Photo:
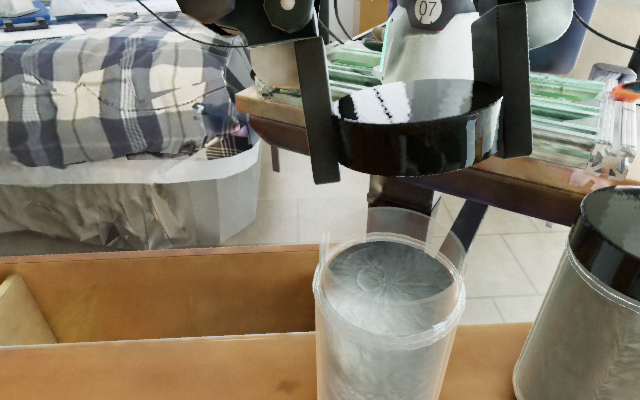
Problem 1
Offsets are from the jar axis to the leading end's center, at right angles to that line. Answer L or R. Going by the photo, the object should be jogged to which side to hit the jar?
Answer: L
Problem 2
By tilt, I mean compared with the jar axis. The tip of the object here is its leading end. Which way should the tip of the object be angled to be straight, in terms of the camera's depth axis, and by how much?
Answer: Away from the camera, 6°
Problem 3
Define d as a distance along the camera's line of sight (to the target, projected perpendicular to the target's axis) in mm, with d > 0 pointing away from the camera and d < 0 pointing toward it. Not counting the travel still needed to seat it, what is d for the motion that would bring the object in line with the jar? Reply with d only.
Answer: -16.5
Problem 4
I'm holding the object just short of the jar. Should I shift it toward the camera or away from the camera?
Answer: I should shift it toward the camera.
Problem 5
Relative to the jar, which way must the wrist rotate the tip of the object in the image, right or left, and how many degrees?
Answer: Left, 9 degrees
